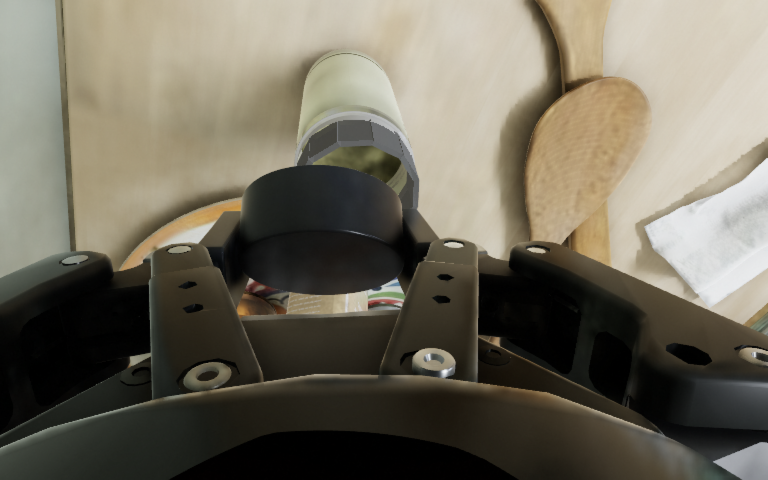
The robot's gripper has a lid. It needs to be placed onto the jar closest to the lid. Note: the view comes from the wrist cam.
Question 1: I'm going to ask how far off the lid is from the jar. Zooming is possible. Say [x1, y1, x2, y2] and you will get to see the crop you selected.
[180, 90, 490, 400]
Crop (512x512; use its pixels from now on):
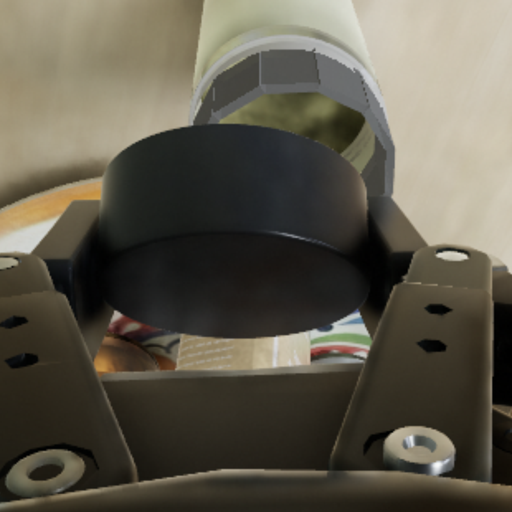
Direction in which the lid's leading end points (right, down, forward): [-0.05, -0.90, 0.43]
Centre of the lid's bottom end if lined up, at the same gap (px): [298, 218]
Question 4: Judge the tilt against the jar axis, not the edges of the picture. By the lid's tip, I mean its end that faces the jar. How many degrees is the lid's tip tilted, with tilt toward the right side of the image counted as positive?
2°
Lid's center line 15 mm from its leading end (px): [236, 270]
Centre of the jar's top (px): [294, 177]
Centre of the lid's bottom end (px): [237, 198]
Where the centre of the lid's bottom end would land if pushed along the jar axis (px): [238, 158]
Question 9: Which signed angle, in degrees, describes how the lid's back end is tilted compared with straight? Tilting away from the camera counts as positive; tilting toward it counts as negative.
+27°
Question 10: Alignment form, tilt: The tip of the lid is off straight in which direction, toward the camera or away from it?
The tip is off straight by 27° toward the camera.
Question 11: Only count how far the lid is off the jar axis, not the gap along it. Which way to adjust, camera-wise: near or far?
Far.
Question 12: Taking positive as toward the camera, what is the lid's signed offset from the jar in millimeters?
+5 mm
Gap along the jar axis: 15 mm
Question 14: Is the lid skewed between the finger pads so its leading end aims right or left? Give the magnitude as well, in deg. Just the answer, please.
2 deg right
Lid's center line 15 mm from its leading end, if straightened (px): [237, 246]
